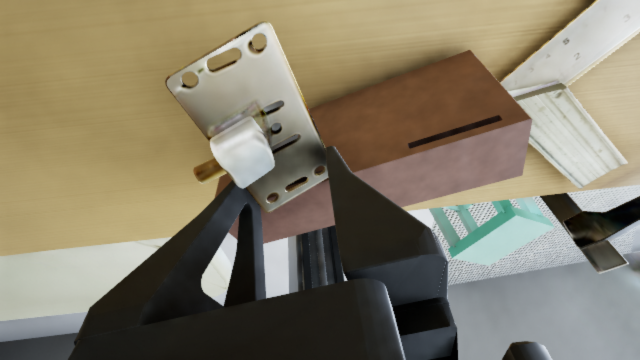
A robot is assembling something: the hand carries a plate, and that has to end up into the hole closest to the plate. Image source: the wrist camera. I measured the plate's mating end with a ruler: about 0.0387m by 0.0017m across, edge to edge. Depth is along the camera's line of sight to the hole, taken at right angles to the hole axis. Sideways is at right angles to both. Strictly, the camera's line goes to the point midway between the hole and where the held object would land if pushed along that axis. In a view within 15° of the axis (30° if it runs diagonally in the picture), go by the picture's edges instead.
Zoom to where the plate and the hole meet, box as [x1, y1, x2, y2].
[110, 30, 360, 280]
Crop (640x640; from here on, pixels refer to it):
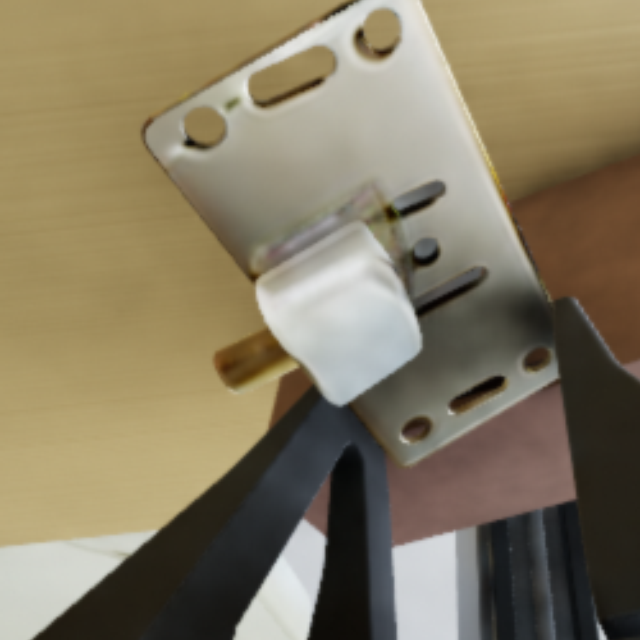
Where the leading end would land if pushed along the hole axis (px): (497, 432)
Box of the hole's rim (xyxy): [382, 351, 567, 422]
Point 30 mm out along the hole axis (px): (399, 283)
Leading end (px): (488, 419)

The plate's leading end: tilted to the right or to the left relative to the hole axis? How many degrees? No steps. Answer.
4° left

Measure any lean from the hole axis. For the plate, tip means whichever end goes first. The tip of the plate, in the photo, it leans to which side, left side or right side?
left
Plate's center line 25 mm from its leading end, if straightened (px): (425, 330)
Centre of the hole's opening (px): (472, 388)
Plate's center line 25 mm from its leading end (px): (434, 324)

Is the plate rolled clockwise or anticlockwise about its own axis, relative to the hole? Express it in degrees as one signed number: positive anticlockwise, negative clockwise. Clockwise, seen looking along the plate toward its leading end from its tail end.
22

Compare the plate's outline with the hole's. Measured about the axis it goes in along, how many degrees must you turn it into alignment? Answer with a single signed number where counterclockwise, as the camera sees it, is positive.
-22 degrees
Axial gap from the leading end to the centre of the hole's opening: 4.1 mm

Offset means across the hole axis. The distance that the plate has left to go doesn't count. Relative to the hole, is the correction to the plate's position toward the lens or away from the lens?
Away from the lens

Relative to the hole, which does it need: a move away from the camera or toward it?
away
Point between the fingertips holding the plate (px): (462, 355)
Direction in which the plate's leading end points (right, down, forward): [0.30, 0.65, 0.70]

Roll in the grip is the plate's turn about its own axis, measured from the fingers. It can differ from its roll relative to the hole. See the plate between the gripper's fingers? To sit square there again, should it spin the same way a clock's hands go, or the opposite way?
It should spin the same way as a clock's hands, by 20°.

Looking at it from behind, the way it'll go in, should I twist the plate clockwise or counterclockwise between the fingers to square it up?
clockwise
